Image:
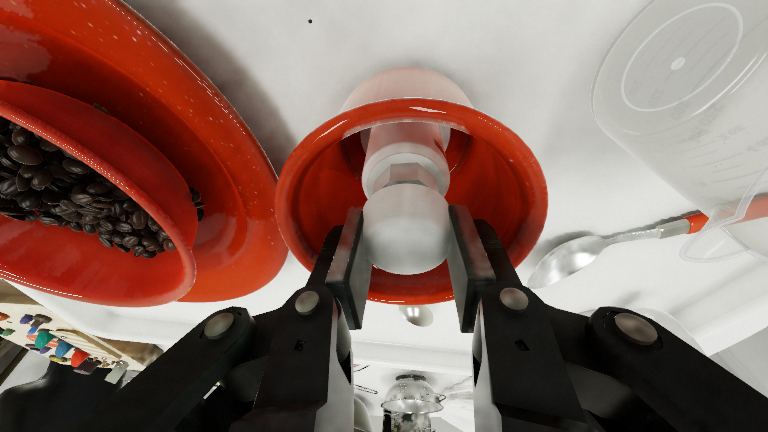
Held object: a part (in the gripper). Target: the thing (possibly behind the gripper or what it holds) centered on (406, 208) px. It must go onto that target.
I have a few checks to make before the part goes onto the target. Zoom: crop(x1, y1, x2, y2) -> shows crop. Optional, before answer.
crop(340, 150, 490, 300)
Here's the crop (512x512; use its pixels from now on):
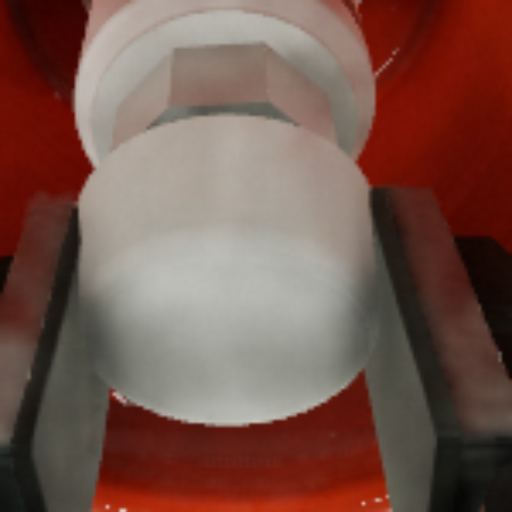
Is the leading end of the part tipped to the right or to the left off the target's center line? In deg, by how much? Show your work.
Leading end at (224, 229)
10 mm back along its center line: (225, 302)
If it were straight, that would be at (224, 295)
The difference has a component of 0.8 px to the right
At about 10.02 px/mm, that's 0.8 / 10.02 = 0.1 mm
Its rear end leans asin(0.1 / 10) = 1° that way, so its leading end points to the left
Final answer: left, 1°
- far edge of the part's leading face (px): (225, 319)
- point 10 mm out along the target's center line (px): (226, 261)
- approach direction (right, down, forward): [0.06, -0.65, 0.76]
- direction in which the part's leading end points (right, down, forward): [0.04, -0.73, 0.68]
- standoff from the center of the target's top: 3.3 mm
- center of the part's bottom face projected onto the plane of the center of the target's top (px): (223, 210)
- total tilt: 6°
